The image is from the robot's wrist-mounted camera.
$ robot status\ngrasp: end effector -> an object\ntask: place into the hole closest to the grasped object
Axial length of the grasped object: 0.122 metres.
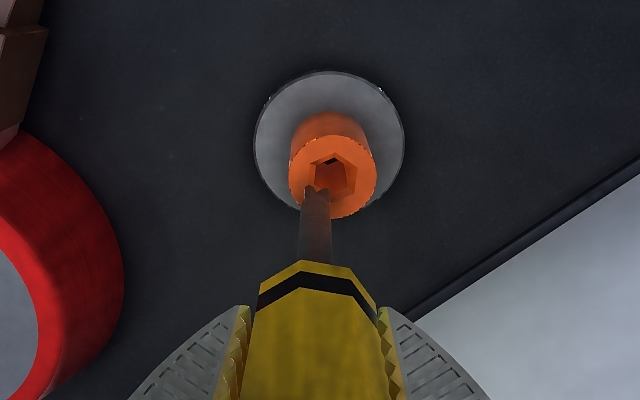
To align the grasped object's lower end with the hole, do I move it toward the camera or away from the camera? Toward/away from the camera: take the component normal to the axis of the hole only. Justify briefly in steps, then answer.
Leading end at (315, 196), hole at (332, 178)
Gap along the axis ≈ 0.3 mm
Pushed straight in, it lands at (315, 195)
Its miss has a component of 16.1 px away from the camera
Scale that way ≈ 2.95 px/mm
Offset = 16.1 / 2.95 = 5.5 mm
Final answer: Toward
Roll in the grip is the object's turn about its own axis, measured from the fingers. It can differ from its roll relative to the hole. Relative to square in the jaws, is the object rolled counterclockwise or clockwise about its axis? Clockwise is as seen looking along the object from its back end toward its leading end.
Clockwise
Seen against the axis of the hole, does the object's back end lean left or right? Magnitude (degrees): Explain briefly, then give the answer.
Leading end at (315, 196)
50 mm back along its center line: (314, 275)
If it were straight, that would be at (317, 275)
The difference has a component of 3.4 px left
At about 4.26 px/mm, that's 3.4 / 4.26 = 0.8 mm
Its back end leans asin(0.8 / 50) = 1° that way, so its leading end points right
Final answer: Left, 1°
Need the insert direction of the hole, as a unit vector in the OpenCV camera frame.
[-0.02, -0.38, 0.92]
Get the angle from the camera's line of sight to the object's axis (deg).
22°
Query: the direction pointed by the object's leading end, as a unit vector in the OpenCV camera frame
[0.00, -0.38, 0.92]
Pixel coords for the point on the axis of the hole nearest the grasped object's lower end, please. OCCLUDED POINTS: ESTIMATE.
(332, 178)
